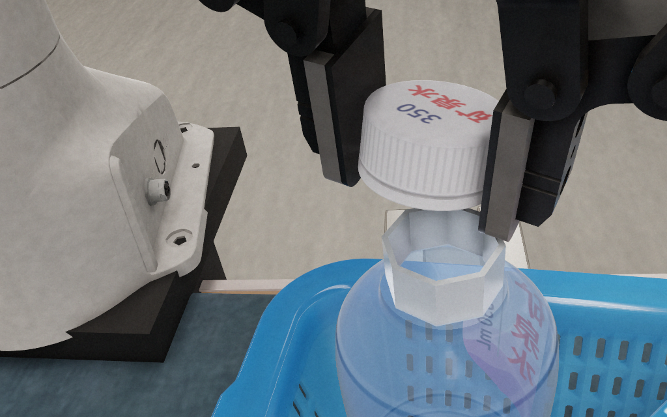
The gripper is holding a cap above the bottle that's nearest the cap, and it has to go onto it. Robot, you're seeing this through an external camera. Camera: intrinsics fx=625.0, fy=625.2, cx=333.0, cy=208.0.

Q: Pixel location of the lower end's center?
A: [428, 172]

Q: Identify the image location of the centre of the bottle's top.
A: [441, 240]

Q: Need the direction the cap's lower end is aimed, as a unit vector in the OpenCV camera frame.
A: [-0.05, 0.83, 0.55]

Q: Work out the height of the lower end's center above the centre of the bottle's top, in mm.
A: 8

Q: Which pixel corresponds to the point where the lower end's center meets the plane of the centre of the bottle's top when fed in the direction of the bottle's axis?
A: [429, 199]

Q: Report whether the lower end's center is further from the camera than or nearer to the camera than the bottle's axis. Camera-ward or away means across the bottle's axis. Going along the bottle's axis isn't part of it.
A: Further

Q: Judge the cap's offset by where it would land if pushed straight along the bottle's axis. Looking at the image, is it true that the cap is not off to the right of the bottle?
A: Yes

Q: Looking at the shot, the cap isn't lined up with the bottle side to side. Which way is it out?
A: Left

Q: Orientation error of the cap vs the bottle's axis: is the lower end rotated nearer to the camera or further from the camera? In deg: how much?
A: 8° nearer

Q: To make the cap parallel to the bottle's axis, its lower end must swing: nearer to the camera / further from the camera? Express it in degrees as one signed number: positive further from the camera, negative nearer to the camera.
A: 8

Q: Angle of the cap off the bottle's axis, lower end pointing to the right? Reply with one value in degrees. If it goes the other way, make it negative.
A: -9

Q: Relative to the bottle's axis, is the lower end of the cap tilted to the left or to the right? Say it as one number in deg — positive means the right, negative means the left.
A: -9
